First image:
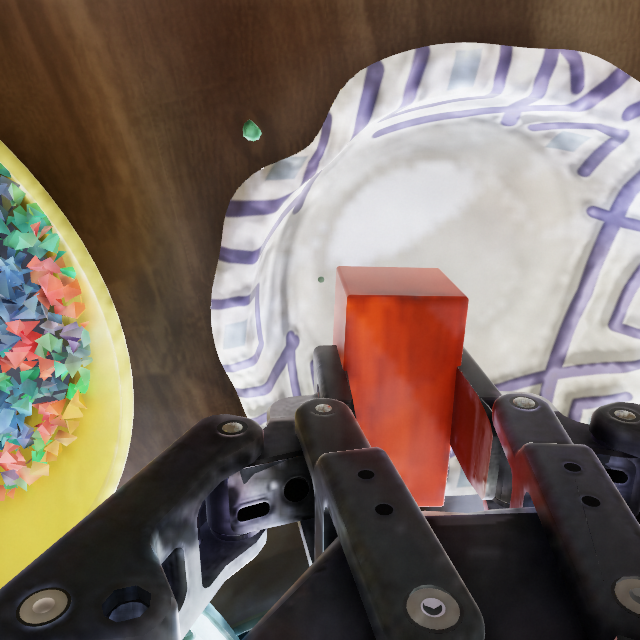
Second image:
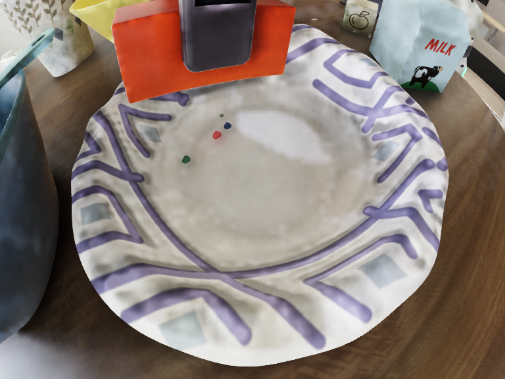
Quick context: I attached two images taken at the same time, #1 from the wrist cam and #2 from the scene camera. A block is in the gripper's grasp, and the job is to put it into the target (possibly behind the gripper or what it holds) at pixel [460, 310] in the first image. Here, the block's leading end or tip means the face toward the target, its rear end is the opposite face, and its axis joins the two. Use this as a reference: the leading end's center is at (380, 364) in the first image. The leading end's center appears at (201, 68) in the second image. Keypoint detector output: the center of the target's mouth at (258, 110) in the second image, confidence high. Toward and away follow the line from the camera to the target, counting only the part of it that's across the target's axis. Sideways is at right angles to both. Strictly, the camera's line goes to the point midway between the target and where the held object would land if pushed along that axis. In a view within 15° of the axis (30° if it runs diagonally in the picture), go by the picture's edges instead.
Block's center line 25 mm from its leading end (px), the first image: (397, 403)
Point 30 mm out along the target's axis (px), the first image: (498, 366)
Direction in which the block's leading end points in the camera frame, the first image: [-0.07, -0.33, 0.94]
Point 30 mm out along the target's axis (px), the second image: (255, 36)
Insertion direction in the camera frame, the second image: [0.04, 0.45, 0.89]
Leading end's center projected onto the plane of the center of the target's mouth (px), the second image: (205, 84)
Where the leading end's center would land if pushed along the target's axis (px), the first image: (374, 348)

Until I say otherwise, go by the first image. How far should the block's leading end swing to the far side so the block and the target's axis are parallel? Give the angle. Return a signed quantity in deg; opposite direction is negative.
-11

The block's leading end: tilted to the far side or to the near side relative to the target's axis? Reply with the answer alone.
Far side

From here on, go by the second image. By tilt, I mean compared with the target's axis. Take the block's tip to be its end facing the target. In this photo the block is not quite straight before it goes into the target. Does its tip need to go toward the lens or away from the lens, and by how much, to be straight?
Away from the lens, 7°

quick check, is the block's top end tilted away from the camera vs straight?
yes
